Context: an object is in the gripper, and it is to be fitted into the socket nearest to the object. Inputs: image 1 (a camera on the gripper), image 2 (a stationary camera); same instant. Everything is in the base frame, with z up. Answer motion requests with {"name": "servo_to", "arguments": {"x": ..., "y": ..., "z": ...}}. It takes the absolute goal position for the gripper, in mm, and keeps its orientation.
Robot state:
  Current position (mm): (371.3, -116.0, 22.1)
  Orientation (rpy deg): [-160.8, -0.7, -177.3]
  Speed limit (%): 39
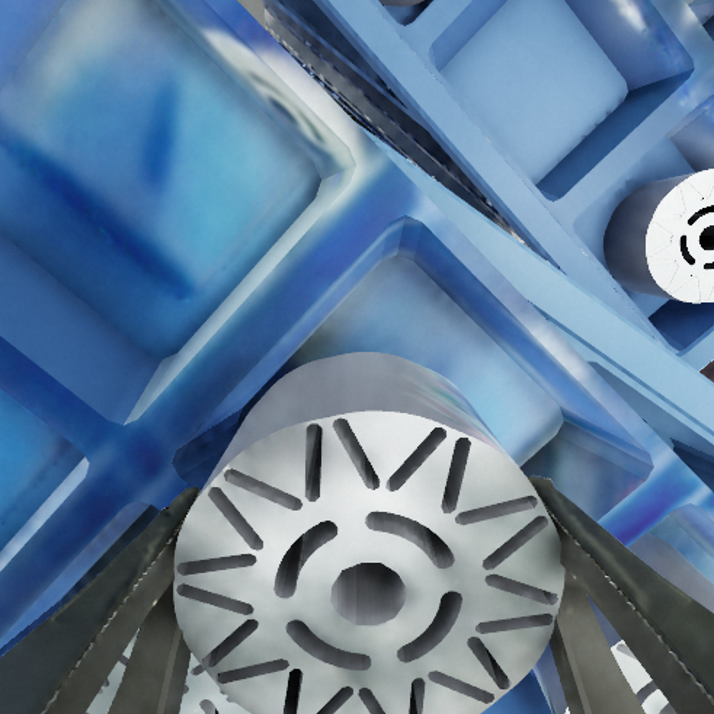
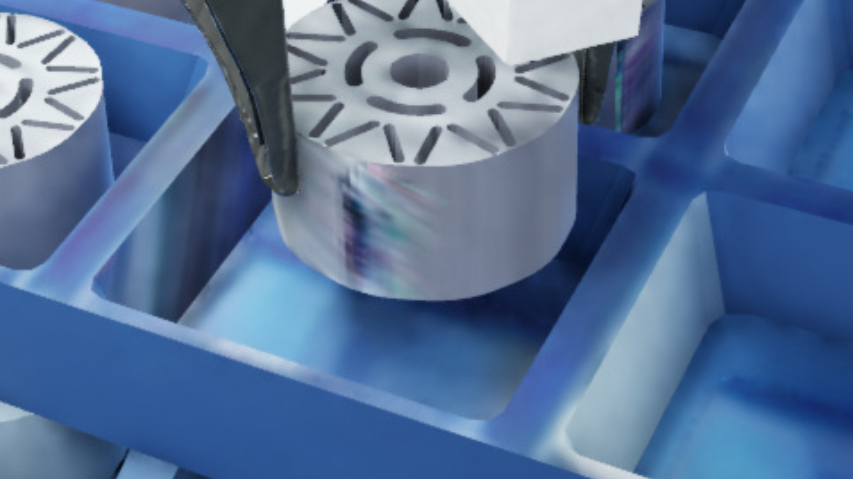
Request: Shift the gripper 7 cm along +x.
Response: {"name": "servo_to", "arguments": {"x": 441.3, "y": -116.0, "z": 22.1}}
